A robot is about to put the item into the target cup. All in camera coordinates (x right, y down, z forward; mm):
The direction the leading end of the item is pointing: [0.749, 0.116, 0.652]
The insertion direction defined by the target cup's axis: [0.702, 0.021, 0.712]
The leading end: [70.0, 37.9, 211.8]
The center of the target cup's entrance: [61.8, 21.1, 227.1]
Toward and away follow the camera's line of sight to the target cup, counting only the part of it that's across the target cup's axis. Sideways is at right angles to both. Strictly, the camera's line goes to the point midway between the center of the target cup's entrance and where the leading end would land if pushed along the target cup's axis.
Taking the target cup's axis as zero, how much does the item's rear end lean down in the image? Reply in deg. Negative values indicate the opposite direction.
-6.3

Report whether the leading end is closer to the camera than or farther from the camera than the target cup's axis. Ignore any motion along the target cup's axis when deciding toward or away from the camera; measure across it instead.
closer

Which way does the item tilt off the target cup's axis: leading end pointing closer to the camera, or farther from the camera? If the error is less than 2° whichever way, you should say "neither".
closer

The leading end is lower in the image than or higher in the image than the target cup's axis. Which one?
lower
